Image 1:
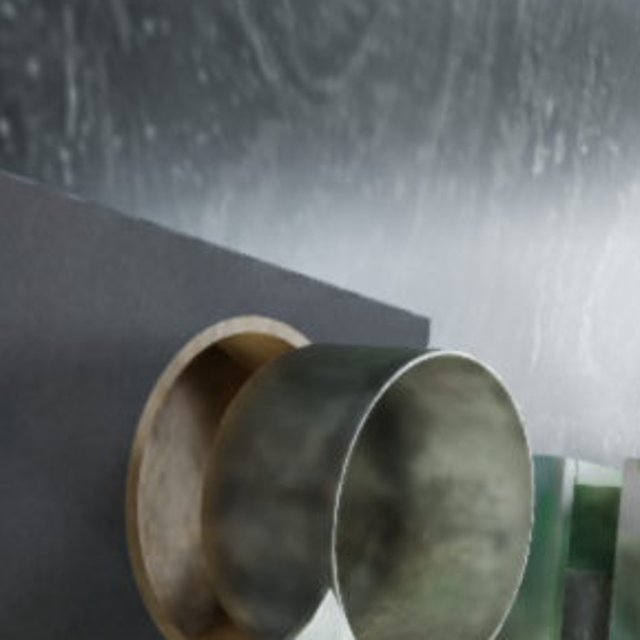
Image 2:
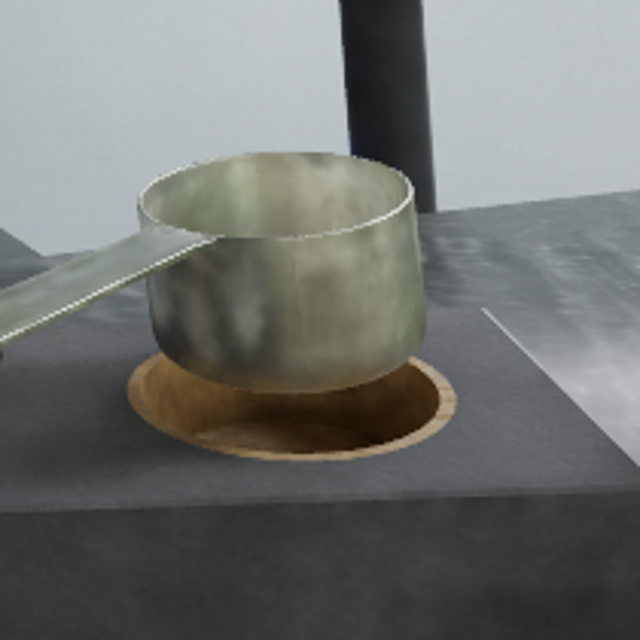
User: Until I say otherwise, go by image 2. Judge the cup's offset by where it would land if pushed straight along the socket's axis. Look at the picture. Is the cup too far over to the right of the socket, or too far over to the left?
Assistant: right

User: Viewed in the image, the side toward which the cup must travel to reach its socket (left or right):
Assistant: Left

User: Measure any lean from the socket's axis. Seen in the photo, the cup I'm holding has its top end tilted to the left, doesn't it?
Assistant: Yes

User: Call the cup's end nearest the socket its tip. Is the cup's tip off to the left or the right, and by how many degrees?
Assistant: The right, 2°

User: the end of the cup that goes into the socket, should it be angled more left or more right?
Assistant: left

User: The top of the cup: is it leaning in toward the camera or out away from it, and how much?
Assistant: In toward the camera, 4 degrees

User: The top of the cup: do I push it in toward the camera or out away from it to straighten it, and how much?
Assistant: Out away from the camera, 4 degrees

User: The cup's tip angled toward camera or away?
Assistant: away
